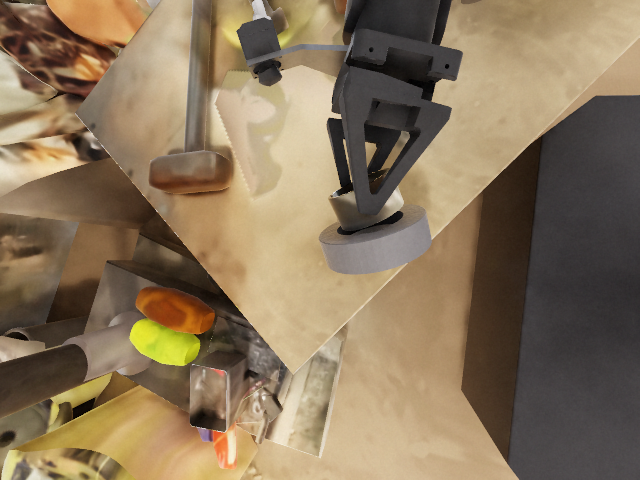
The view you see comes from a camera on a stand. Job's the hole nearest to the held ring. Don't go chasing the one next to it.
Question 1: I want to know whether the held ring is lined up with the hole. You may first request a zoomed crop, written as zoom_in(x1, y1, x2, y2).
zoom_in(280, 130, 430, 280)
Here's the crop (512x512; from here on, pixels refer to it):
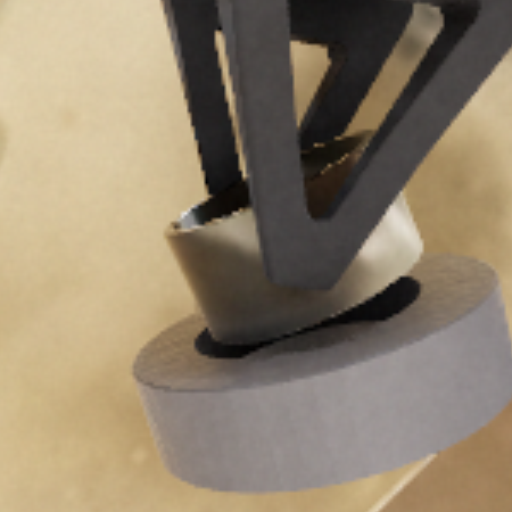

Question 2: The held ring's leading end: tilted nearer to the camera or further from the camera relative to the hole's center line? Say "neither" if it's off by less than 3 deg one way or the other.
neither

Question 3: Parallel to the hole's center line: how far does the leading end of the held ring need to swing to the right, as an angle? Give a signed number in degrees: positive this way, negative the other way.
-9

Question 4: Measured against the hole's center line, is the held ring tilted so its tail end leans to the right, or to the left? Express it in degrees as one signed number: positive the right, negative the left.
-9

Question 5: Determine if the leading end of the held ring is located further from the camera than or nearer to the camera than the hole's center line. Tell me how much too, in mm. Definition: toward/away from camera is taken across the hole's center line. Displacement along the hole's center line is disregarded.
Hard to tell from this view: somewhere between 10.0 mm nearer and 4.0 mm further. I'd look again from closer, or from another side.

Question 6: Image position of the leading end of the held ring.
(313, 290)

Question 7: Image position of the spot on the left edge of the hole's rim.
(194, 343)

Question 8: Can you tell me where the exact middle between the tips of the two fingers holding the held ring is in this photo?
(267, 269)

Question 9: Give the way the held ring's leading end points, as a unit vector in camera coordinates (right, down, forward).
[0.44, 0.86, 0.26]

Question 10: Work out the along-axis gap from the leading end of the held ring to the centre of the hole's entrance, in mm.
5.4

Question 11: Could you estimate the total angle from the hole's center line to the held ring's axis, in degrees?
9
